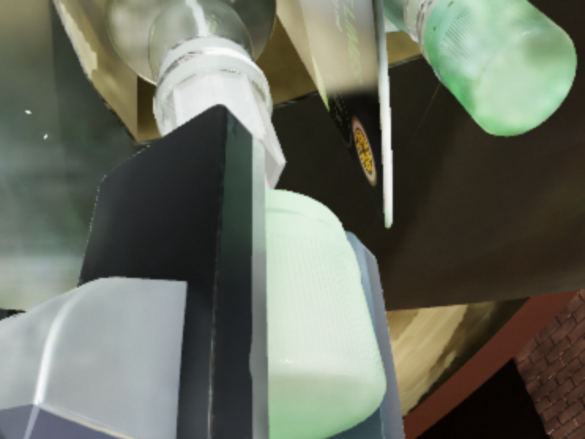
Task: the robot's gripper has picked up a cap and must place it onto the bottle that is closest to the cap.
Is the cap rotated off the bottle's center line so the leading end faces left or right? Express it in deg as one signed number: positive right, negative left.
5

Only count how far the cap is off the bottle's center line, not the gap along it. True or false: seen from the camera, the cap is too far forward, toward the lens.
True

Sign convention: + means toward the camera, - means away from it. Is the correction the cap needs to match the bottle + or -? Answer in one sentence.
The correction is -.
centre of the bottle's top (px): (228, 173)
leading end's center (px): (252, 256)
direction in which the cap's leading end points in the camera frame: [-0.07, -0.63, 0.77]
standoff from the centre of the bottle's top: 25.9 mm
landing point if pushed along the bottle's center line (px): (222, 135)
